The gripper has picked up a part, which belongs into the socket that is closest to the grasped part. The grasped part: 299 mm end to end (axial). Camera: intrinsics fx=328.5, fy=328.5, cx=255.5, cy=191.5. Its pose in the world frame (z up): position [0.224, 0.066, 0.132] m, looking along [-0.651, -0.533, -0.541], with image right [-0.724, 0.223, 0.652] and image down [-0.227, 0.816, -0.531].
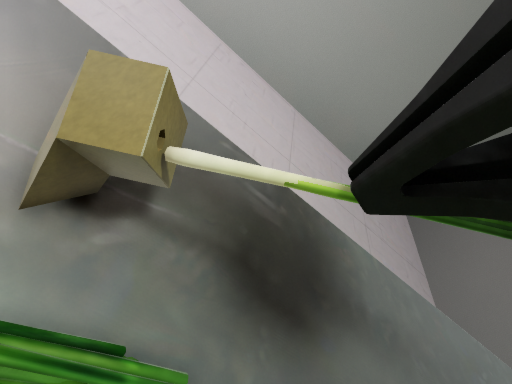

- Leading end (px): (164, 152)
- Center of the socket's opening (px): (161, 140)
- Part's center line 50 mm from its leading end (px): (295, 181)
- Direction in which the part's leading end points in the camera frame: [-0.98, -0.21, 0.00]
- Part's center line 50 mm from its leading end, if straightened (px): (294, 181)
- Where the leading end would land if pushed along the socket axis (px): (161, 152)
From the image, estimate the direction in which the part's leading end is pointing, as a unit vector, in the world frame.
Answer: [0.76, -0.39, -0.52]
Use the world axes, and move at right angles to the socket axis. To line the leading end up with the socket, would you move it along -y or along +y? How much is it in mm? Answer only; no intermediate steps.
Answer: -y, 1 mm
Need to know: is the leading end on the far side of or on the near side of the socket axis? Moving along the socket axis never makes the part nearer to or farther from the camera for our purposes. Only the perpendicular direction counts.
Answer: Far side
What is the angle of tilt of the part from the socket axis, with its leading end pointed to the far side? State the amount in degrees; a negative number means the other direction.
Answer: 1
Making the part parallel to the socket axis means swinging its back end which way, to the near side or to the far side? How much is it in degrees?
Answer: Far side, 1°
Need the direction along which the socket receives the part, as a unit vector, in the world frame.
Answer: [0.76, -0.39, -0.51]
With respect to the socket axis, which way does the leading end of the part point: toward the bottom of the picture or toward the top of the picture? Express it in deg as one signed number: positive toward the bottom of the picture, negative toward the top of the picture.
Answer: 0
